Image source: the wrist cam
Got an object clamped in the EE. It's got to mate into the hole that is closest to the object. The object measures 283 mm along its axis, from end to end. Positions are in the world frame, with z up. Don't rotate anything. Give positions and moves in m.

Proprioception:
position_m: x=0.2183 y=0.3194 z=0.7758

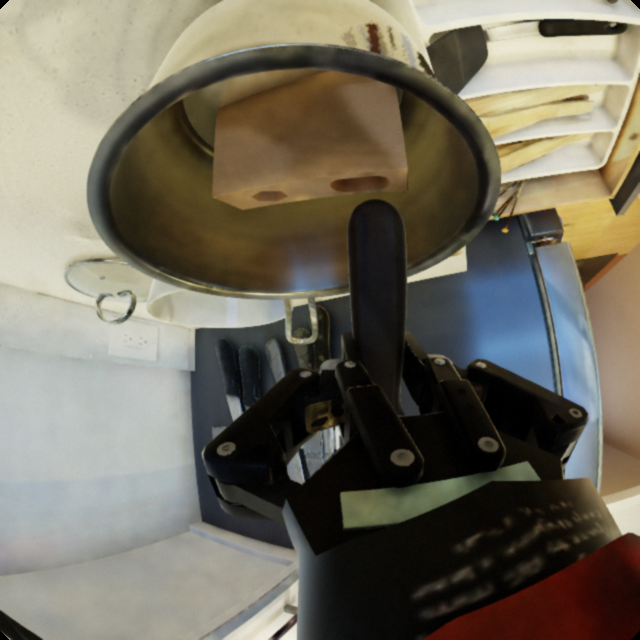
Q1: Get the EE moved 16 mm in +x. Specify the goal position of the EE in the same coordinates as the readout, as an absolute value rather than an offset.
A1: x=0.2343 y=0.3194 z=0.7758
